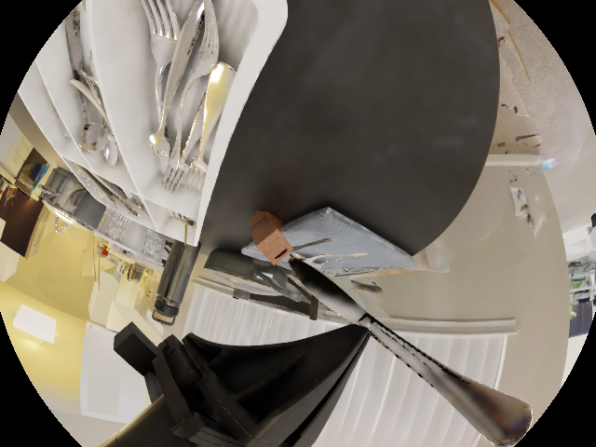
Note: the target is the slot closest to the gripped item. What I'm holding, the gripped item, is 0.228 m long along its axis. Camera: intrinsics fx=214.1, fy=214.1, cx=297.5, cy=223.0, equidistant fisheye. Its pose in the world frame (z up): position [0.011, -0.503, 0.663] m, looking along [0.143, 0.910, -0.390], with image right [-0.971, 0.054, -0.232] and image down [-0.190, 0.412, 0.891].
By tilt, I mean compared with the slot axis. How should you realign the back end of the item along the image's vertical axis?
Tilt it down
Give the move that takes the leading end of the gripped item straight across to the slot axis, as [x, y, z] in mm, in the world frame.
[-0.6, 5.3, 6.4]
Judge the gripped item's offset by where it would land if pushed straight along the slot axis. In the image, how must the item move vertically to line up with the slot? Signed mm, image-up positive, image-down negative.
-8.3 mm
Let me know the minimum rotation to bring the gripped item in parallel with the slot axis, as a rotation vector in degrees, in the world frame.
[-4, 5, 3]
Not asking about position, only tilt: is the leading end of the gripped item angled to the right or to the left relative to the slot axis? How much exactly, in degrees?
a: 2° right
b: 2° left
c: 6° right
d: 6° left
d
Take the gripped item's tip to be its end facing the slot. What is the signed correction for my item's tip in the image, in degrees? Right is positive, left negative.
6°
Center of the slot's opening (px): (281, 254)
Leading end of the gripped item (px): (289, 258)
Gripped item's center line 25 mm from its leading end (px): (300, 268)
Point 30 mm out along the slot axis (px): (289, 266)
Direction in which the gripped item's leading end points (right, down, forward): [-0.43, -0.20, 0.88]
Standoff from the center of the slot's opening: 0.0301 m
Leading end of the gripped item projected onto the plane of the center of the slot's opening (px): (281, 247)
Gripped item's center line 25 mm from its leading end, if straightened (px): (297, 270)
